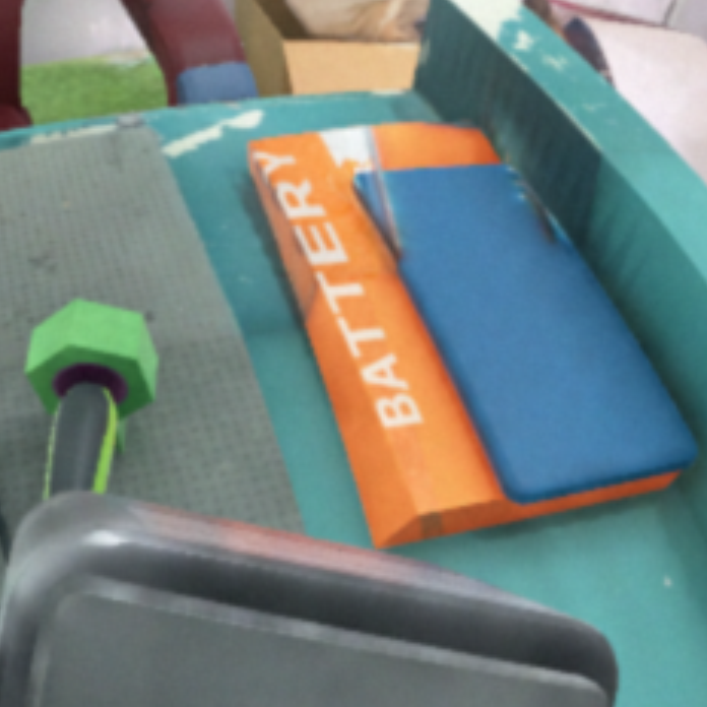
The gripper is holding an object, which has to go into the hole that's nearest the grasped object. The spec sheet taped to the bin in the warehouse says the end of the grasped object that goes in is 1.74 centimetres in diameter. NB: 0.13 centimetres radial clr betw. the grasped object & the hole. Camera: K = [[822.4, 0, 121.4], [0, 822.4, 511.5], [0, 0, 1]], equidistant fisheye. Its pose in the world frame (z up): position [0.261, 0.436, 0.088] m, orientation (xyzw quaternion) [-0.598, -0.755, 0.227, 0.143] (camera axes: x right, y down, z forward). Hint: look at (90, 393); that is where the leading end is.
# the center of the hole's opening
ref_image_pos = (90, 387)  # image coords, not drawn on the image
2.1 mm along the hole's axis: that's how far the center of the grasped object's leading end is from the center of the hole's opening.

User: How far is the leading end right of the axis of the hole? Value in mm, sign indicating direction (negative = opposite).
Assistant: 0
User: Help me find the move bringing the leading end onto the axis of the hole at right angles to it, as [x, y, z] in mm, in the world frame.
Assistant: [0.0, -0.2, -0.2]
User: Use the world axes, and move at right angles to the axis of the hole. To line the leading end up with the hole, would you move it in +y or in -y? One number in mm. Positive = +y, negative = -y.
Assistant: 0
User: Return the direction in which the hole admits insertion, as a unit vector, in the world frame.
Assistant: [-0.99, -0.17, 0.00]
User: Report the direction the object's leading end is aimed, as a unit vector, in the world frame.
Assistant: [-0.99, -0.15, 0.02]
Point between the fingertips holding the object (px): (65, 571)
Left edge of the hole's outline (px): (55, 383)
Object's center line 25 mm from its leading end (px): (79, 465)
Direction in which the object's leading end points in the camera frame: [0.09, -0.86, 0.50]
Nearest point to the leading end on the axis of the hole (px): (89, 393)
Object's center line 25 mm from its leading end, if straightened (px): (81, 464)
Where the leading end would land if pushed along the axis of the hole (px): (90, 387)
